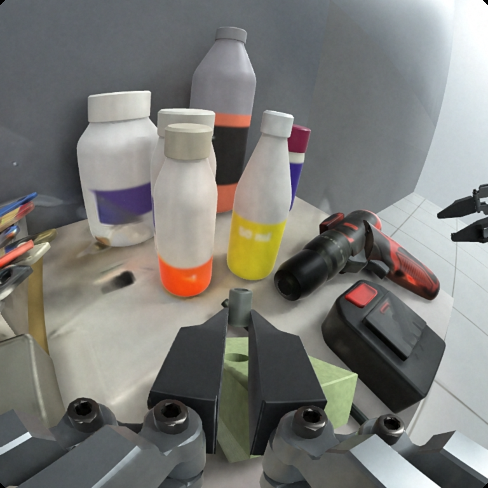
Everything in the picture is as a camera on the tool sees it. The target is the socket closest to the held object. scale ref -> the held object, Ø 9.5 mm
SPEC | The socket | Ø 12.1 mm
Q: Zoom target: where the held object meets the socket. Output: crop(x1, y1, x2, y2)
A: crop(160, 250, 300, 390)
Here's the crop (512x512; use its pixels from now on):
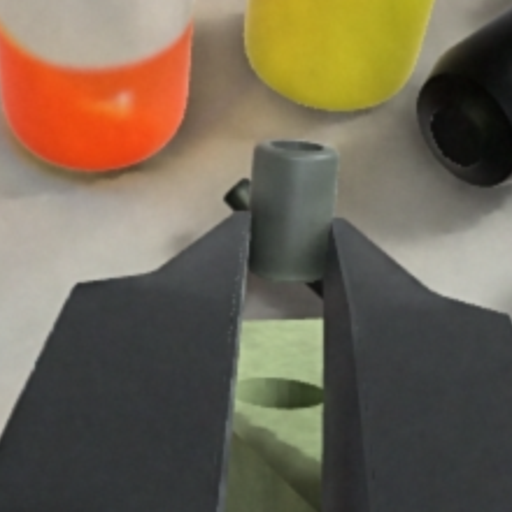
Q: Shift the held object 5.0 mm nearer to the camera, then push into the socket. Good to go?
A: No. That move goes the wrong way. Swing the held object's back end 9° further from the camera, pivoting on its leading end. Move the held object 5.0 mm further from the camera. Then slide it straight in.
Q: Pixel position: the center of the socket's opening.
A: [278, 392]
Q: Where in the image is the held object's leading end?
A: [285, 270]
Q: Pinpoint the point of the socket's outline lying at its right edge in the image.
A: [328, 395]
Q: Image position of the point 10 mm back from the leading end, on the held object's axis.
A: [293, 186]
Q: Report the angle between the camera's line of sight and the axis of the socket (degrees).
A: 71
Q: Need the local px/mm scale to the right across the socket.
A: 8.3
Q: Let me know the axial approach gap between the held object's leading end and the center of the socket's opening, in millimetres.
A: 16.5
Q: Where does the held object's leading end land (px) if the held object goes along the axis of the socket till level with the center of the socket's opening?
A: [275, 405]
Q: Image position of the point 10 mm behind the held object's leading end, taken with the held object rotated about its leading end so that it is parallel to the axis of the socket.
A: [292, 184]
